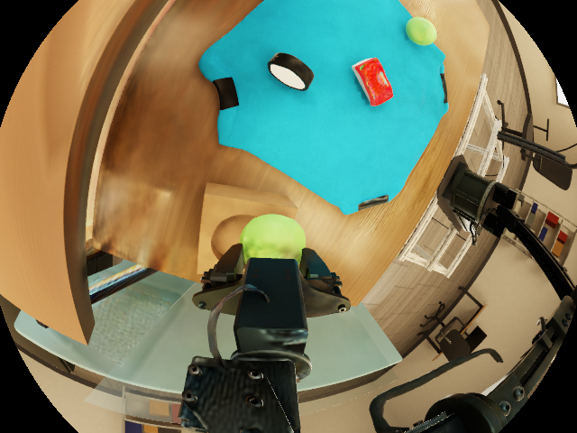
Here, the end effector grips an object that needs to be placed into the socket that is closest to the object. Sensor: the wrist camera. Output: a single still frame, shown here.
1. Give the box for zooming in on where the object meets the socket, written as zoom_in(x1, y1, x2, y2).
zoom_in(190, 150, 370, 330)
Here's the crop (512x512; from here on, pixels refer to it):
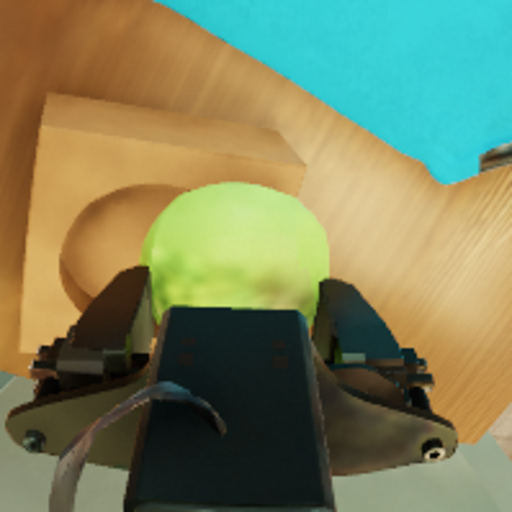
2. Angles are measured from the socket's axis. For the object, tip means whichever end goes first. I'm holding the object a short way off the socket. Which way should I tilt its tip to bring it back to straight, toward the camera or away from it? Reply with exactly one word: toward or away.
toward
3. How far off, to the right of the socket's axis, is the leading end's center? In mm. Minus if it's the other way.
27.8
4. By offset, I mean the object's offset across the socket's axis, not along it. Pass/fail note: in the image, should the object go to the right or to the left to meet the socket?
To the left
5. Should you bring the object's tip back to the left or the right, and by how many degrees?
The left, 13.5°
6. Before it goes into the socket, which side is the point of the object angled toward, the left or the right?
It's angled toward the right.
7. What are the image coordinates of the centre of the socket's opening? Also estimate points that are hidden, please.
(150, 267)
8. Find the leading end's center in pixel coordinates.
(236, 267)
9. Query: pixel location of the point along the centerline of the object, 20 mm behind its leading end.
(236, 304)
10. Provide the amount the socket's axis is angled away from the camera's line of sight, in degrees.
34.1 degrees
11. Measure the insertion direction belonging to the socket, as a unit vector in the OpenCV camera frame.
[-0.29, -0.44, 0.85]
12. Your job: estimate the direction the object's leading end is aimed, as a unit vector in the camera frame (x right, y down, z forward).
[-0.06, -0.45, 0.89]
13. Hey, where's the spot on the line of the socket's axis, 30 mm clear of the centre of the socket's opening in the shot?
(162, 321)
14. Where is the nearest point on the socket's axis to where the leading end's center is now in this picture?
(156, 293)
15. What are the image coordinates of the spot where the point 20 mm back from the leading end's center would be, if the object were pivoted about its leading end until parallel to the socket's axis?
(251, 303)
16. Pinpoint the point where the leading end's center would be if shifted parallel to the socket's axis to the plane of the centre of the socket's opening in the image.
(226, 244)
